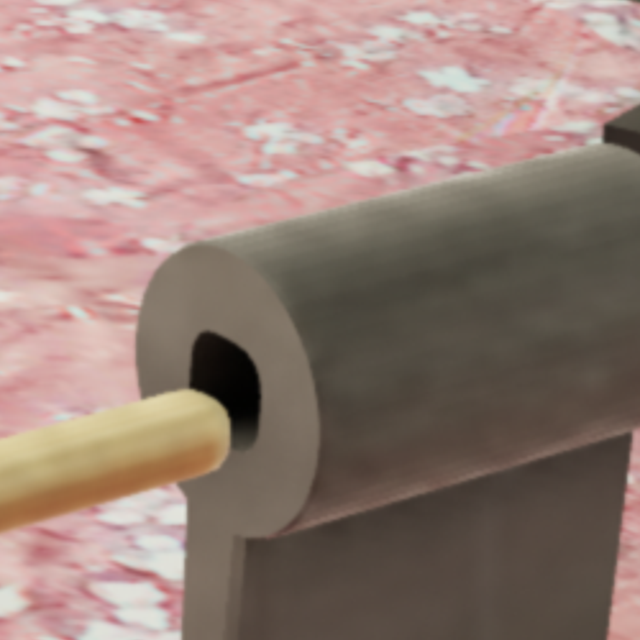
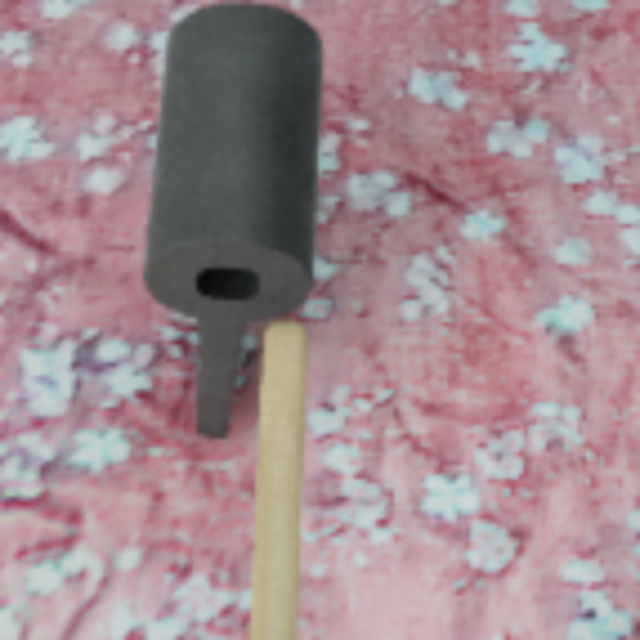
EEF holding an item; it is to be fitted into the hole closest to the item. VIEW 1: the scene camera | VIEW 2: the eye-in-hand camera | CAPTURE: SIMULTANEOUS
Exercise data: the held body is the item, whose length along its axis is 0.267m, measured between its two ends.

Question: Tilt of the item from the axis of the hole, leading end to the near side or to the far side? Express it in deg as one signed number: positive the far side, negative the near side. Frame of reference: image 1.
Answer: 0
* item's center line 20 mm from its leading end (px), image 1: (28, 478)

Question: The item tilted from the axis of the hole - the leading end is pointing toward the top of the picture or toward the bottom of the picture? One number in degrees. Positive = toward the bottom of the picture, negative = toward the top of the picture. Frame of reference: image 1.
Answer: 0
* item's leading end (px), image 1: (217, 424)
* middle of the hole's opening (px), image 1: (224, 391)
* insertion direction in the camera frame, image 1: [0.81, -0.16, 0.56]

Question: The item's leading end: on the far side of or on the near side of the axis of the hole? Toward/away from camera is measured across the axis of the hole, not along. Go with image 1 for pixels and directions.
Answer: near side
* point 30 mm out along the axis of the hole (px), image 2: (217, 454)
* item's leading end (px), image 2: (287, 325)
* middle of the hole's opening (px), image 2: (227, 284)
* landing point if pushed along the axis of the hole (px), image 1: (293, 403)
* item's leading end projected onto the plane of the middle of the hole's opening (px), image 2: (289, 279)

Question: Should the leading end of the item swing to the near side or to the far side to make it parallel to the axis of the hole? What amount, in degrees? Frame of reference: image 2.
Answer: 0°
